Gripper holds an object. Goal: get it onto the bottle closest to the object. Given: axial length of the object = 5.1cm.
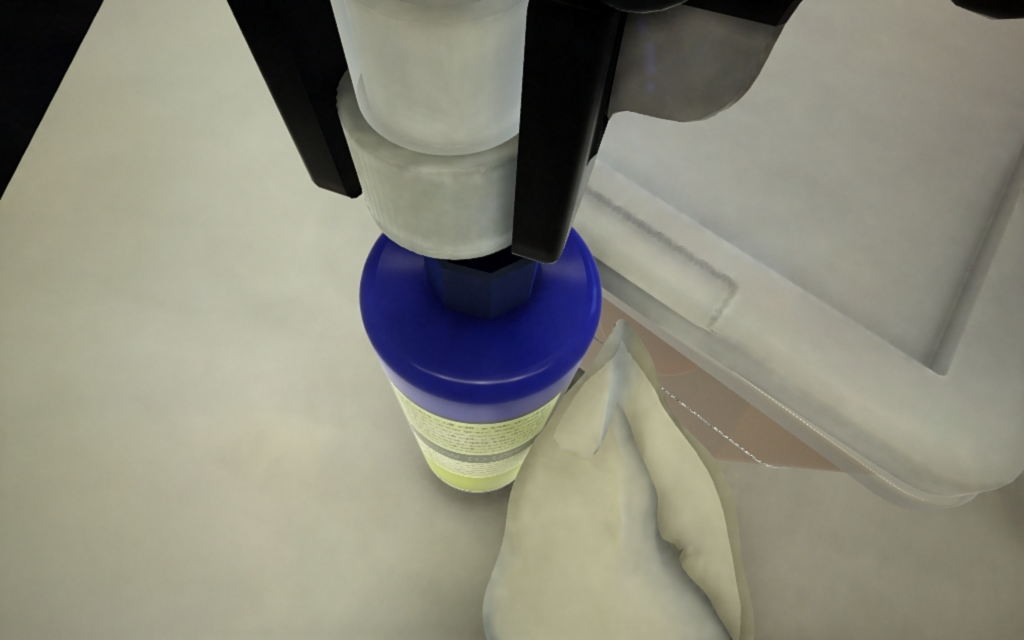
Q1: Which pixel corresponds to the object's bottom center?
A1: (456, 184)
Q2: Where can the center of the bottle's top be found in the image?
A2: (484, 225)
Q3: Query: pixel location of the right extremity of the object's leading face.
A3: (546, 183)
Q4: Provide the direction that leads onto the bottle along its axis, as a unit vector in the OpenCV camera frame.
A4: [-0.06, 0.44, 0.90]
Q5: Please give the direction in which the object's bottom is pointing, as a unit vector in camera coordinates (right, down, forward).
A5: [-0.05, 0.44, 0.90]
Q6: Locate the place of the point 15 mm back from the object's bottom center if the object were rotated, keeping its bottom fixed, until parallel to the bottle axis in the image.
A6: (451, 102)
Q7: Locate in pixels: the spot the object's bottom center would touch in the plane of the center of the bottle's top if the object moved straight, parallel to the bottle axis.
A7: (458, 224)
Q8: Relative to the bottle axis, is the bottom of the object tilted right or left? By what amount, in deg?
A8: 1 degree right
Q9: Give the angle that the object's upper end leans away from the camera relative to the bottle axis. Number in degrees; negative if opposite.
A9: 0
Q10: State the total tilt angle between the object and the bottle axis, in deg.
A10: 1
